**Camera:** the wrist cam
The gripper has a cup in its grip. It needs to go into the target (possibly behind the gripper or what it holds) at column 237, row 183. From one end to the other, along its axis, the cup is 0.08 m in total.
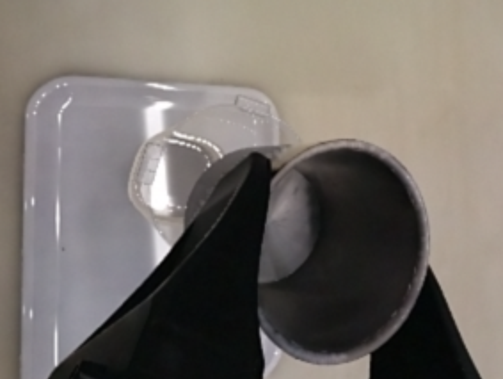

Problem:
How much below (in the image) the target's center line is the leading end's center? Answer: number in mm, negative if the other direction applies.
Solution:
14.5

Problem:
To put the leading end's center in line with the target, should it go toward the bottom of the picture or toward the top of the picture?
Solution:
up

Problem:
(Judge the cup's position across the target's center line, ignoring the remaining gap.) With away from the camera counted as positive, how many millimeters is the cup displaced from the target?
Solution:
12.5 mm

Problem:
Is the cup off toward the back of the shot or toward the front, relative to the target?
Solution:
Toward the back

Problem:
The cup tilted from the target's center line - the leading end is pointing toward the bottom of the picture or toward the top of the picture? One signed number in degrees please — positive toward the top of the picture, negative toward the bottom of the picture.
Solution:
1

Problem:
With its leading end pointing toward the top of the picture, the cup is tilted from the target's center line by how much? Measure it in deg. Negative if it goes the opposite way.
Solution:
1

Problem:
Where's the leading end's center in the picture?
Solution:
(257, 218)

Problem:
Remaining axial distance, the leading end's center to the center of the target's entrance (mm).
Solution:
Can't tell exactly from this far: about 0 to 19 mm. A closer look would settle it.

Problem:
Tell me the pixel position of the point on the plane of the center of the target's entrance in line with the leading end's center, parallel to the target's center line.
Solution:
(254, 217)
